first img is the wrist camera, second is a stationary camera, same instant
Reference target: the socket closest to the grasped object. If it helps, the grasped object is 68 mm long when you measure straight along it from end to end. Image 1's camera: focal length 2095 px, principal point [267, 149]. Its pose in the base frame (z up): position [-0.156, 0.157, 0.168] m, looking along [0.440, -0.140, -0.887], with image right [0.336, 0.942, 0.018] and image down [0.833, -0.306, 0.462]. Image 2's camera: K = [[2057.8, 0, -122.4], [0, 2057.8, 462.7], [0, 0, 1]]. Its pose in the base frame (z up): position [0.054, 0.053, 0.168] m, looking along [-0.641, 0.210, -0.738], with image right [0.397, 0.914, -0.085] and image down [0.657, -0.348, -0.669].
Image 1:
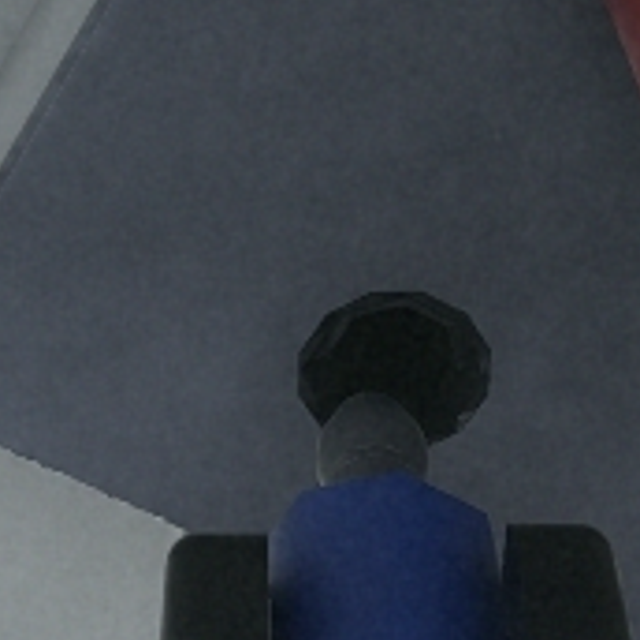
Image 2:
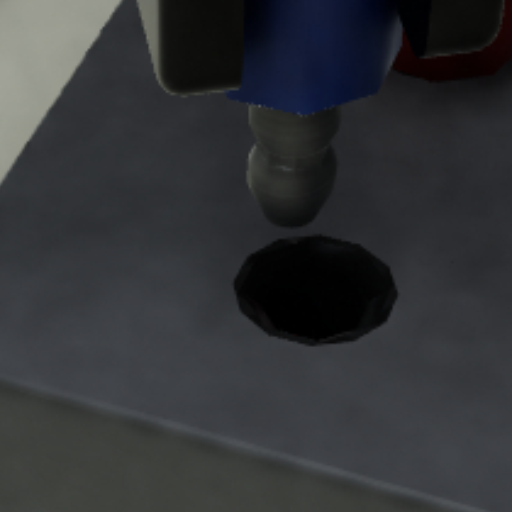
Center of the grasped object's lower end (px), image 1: [369, 417]
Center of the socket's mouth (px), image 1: [394, 373]
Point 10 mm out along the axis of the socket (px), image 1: [404, 449]
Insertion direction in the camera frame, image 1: [-0.02, -0.46, 0.89]
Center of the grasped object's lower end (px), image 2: [290, 212]
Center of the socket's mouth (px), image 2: [315, 289]
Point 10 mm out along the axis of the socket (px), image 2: [322, 209]
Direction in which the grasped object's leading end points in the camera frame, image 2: [0.11, 0.67, 0.74]
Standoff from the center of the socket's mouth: 8 mm
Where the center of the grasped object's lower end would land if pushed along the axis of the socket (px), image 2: [284, 279]
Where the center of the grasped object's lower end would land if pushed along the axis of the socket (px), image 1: [362, 354]

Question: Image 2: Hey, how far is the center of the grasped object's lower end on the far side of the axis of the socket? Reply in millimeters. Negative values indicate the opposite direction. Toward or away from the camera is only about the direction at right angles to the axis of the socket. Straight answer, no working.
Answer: 1

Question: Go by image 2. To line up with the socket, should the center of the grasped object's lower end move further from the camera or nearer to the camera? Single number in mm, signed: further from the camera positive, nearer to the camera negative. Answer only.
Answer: -1

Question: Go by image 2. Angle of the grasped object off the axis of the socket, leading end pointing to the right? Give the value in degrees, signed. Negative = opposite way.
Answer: 1

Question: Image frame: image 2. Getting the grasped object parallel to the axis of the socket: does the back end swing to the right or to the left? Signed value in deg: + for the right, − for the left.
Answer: 1

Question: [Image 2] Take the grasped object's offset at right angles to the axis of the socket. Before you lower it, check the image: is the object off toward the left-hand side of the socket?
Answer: Yes
